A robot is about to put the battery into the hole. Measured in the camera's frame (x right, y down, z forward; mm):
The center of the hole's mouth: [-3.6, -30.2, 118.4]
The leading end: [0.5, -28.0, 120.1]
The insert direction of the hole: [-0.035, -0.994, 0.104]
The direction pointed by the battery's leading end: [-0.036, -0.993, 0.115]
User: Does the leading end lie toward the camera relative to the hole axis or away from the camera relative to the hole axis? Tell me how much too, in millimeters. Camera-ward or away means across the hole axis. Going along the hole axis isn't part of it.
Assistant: away, 1.9 mm
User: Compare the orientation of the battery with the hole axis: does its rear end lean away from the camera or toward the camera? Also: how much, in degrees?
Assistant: toward, 1°
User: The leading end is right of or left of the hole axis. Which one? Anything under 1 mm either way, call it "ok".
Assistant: right
